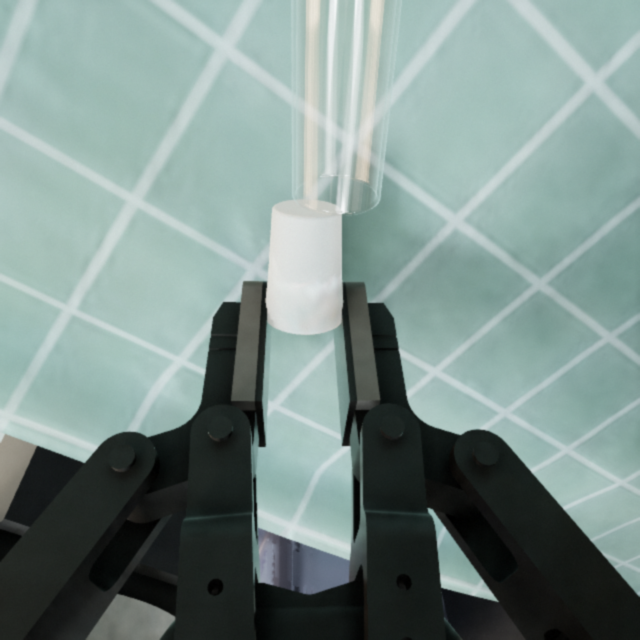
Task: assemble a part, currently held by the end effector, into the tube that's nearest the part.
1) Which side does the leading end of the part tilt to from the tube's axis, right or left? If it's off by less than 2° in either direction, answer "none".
none

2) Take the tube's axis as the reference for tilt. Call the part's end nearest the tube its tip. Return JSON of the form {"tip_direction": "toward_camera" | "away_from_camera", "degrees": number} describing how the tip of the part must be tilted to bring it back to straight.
{"tip_direction": "toward_camera", "degrees": 12}

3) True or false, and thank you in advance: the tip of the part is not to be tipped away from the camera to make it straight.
True
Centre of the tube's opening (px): (336, 195)
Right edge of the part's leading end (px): (342, 208)
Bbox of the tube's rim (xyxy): [295, 178, 376, 214]
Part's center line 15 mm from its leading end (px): (305, 268)
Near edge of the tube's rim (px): (336, 214)
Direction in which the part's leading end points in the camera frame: [0.04, -0.89, -0.45]
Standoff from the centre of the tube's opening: 3.1 mm
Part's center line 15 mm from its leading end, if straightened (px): (306, 262)
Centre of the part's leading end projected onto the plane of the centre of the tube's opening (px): (307, 194)
